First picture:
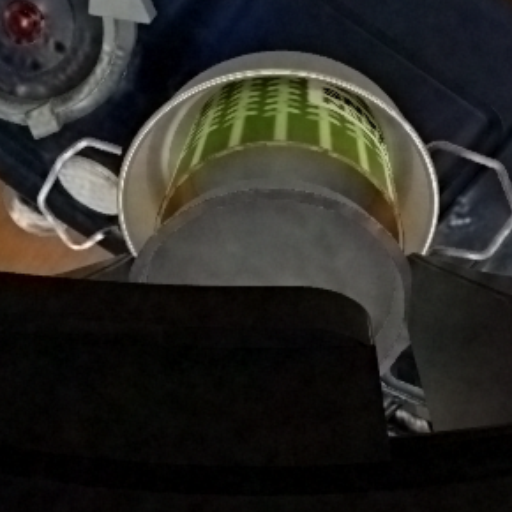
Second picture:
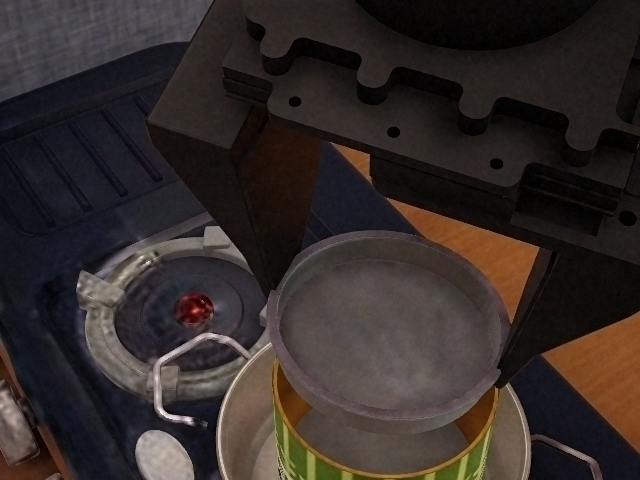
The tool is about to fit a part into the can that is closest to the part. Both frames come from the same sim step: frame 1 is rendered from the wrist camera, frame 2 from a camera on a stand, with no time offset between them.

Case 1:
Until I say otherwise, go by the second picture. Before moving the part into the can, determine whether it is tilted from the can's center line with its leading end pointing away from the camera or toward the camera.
Toward

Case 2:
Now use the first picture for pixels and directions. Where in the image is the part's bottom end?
(271, 289)

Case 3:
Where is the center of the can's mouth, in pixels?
(278, 251)

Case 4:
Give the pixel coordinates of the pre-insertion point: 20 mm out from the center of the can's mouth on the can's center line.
(275, 299)

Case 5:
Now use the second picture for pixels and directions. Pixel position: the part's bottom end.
(384, 342)

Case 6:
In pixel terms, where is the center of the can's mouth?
(385, 378)

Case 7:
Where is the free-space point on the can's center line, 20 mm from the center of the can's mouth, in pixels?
(389, 334)

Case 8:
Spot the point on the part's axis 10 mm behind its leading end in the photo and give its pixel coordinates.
(389, 318)

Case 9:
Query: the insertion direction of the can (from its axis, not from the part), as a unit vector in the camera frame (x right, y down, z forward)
[-0.01, 0.68, 0.73]

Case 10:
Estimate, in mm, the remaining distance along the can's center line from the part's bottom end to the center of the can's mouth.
15.8 mm

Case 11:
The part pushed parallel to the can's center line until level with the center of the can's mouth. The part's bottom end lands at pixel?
(381, 377)

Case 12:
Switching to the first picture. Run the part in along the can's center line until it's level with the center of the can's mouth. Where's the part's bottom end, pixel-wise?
(273, 251)
